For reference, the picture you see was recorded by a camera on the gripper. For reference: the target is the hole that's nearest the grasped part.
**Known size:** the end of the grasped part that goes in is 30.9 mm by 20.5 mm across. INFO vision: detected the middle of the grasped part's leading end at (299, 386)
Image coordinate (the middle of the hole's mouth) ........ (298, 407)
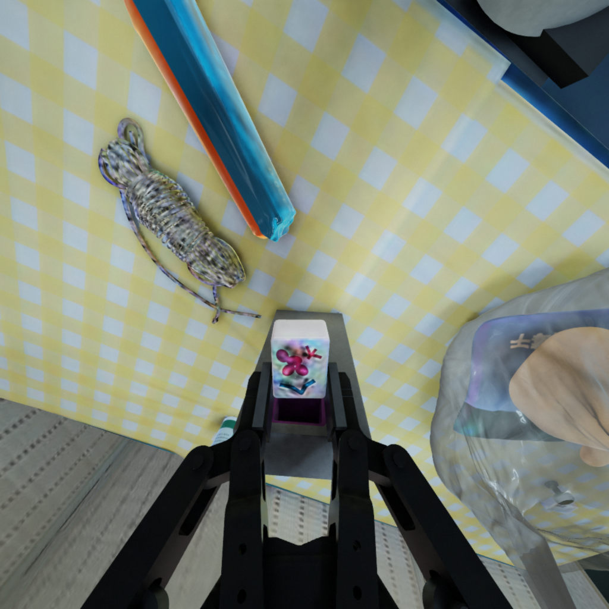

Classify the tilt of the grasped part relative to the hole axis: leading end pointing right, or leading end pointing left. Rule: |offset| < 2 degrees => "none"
none
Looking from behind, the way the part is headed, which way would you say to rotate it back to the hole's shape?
Clockwise.
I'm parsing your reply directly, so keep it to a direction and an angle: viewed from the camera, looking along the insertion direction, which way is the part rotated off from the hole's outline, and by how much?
counterclockwise 4°
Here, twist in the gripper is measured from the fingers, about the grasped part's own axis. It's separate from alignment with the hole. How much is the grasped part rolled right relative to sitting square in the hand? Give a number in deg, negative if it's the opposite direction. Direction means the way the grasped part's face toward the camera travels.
0
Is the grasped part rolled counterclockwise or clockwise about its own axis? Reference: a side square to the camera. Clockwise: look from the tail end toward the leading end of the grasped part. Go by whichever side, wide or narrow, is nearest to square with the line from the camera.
counterclockwise
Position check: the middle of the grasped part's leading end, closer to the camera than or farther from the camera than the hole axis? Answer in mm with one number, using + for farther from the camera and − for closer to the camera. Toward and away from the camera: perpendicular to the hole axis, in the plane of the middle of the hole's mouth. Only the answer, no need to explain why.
-4
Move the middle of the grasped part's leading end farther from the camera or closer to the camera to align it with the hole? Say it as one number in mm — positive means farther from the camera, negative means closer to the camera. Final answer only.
4
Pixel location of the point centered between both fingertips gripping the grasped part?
(299, 378)
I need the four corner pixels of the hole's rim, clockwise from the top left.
(278, 393), (321, 396), (322, 423), (273, 420)
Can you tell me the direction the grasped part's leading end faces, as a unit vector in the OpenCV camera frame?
[-0.04, 0.90, 0.43]
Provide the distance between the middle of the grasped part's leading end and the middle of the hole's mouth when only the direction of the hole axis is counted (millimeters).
24 mm
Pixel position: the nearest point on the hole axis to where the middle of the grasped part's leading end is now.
(299, 381)
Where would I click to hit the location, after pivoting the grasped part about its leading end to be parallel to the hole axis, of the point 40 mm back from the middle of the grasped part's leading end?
(301, 332)
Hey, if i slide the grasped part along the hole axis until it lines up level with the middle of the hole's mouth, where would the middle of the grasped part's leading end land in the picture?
(298, 412)
